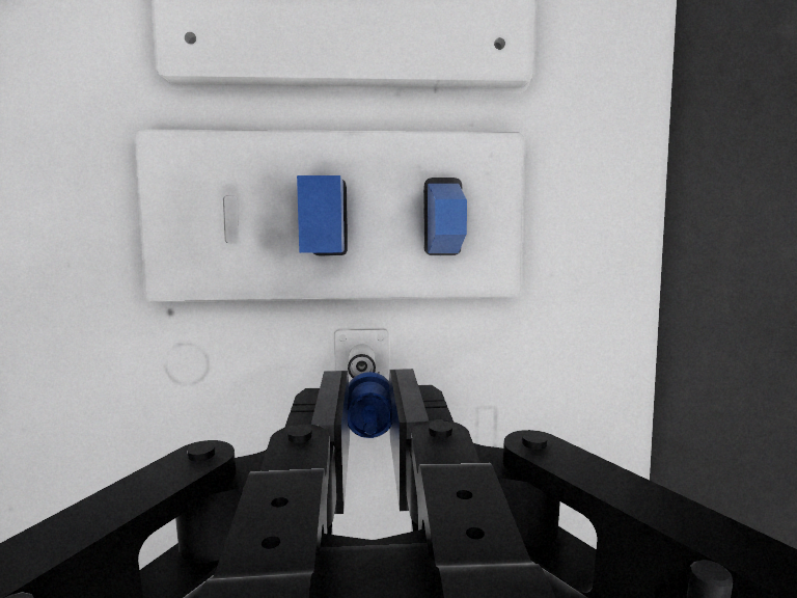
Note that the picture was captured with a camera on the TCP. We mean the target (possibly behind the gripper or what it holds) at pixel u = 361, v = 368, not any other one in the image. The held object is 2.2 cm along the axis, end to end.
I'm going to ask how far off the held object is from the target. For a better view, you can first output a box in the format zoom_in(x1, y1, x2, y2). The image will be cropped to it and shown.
zoom_in(310, 320, 430, 440)
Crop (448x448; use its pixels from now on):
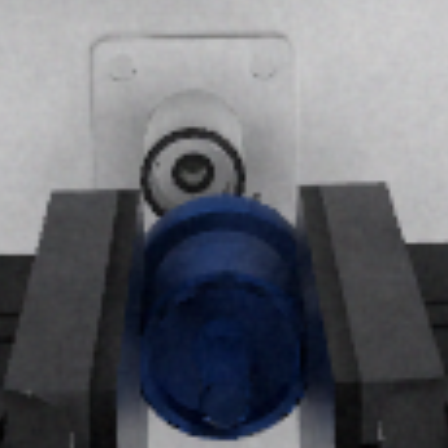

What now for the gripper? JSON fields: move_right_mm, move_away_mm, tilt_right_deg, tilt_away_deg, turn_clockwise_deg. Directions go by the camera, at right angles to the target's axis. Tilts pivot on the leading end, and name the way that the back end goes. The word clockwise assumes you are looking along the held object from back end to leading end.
{"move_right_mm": -2.2, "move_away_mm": -7.1, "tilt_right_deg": 0, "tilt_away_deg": -6, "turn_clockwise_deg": 0}
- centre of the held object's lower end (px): [221, 277]
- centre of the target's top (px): [192, 179]
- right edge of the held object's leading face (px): [312, 275]
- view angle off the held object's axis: 23°
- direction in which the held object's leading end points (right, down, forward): [-0.06, -0.22, 0.97]

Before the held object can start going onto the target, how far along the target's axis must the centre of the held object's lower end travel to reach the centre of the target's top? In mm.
Unclear from nearly end-on: probably 0 to 10 mm. A side view would settle it.
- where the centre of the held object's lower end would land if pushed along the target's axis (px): [221, 264]
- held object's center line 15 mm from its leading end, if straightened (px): [223, 339]
